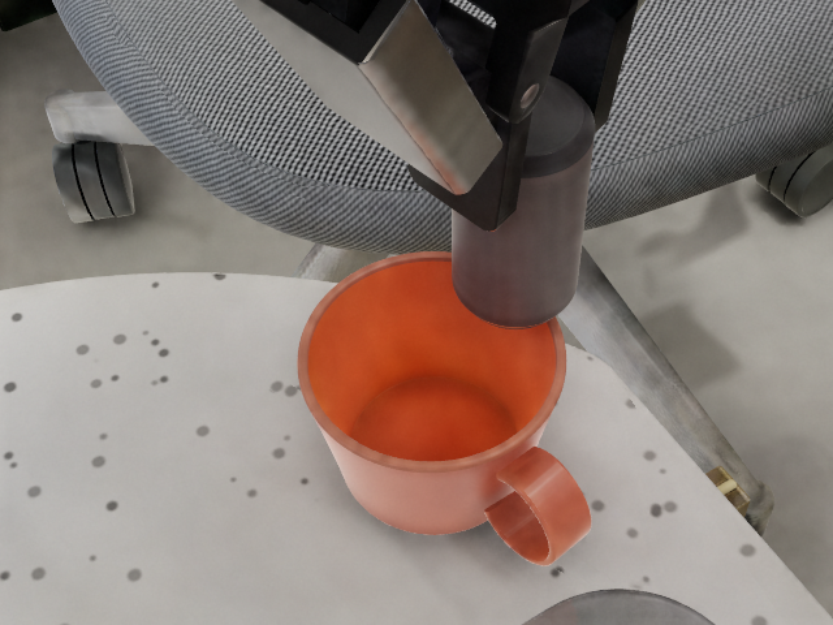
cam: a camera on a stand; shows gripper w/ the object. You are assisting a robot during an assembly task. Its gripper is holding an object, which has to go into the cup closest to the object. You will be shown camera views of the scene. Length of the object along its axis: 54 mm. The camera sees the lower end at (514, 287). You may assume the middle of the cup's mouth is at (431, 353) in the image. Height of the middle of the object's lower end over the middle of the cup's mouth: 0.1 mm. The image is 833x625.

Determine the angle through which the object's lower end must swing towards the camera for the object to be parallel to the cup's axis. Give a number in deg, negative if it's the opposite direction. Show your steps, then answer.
If it were straight, the object would be seen about 39° from end-on
It's seen about 39° from end-on
Its upper end leans 39 - 39 = 0°
Answer: 0
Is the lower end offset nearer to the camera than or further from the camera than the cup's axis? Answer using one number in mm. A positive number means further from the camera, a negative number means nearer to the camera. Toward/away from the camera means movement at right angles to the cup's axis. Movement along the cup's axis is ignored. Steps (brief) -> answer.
Lower end at (514, 287), cup at (431, 353)
Gap along the axis ≈ 0.1 mm
Pushed straight in, it lands at (514, 287)
Its miss has a component of 66.6 px further from the camera
Scale that way ≈ 3.64 px/mm
Offset = 66.6 / 3.64 = 18.3 mm
Answer: 18.3
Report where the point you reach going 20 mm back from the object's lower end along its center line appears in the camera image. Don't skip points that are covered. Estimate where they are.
(517, 228)
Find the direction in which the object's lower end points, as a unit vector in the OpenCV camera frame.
[0.02, 0.61, 0.79]
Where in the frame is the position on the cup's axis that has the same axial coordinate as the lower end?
(431, 353)
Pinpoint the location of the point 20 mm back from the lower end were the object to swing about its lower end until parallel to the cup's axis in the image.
(516, 228)
